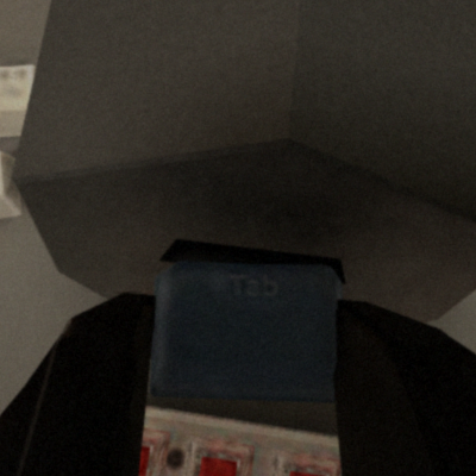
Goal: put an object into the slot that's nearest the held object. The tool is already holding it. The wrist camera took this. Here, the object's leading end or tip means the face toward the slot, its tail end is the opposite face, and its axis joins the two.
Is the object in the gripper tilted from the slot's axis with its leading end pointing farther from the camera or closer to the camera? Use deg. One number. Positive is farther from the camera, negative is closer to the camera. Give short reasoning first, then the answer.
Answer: If it were straight, the object would be seen about 72° from end-on
It's seen about 72° from end-on
Its tail end leans 72 - 72 = 0°
Answer: 0

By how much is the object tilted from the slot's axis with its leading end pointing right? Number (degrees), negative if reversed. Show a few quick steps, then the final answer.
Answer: Leading end at [250, 267]
10 mm back along its center line: [250, 335]
If it were straight, that would be at [243, 335]
The difference has a component of 7.3 px right
At about 7.24 px/mm, that's 7.3 / 7.24 = 1.0 mm
Its tail end leans asin(1.0 / 10) = 6° that way, so its leading end points left
Answer: -6

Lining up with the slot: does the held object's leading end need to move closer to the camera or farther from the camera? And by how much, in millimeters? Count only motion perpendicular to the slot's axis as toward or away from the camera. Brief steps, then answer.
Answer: Leading end at [250, 267], slot at [254, 261]
Gap along the axis ≈ 3.2 mm
Pushed straight in, it lands at [252, 246]
Its miss has a component of 14.4 px closer to the camera
Scale that way ≈ 2.22 px/mm
Offset = 14.4 / 2.22 = 6.5 mm
Answer: 6.5 mm farther

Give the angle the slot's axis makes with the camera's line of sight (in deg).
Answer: 71

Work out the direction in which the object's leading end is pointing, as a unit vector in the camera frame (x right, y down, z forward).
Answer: [0.04, -0.93, 0.36]
